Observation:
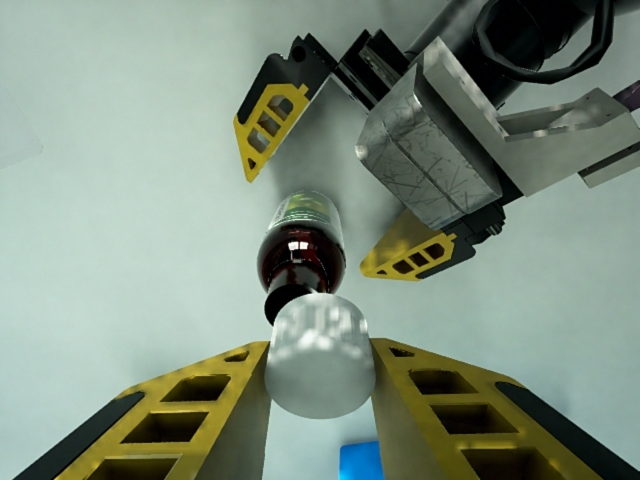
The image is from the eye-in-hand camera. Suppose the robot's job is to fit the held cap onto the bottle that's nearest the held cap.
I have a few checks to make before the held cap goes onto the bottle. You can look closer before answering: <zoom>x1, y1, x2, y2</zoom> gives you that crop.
<zoom>220, 210, 440, 430</zoom>
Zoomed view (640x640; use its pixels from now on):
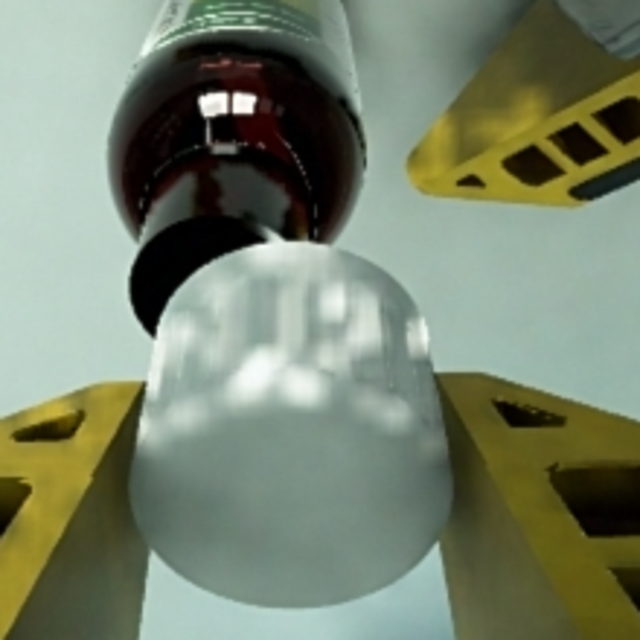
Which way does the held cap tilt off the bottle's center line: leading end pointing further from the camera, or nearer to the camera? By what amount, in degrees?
nearer, 2°
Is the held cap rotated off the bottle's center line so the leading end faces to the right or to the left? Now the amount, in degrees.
0°
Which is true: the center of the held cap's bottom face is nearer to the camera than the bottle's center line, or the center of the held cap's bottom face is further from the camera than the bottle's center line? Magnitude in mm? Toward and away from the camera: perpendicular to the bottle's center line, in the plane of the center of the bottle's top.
nearer, 11.7 mm
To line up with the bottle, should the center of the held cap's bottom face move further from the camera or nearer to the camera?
further
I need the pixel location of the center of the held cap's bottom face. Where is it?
(292, 353)
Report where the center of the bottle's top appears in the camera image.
(218, 292)
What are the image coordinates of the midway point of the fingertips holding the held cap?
(291, 418)
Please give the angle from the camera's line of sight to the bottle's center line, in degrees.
37°
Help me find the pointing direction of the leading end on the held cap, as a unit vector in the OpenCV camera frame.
[0.01, -0.42, 0.91]
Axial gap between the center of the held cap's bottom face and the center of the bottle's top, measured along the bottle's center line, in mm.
25.4 mm
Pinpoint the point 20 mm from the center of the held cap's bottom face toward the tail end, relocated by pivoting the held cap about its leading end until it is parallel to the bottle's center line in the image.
(290, 507)
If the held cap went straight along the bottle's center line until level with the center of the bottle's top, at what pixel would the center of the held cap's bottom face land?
(293, 227)
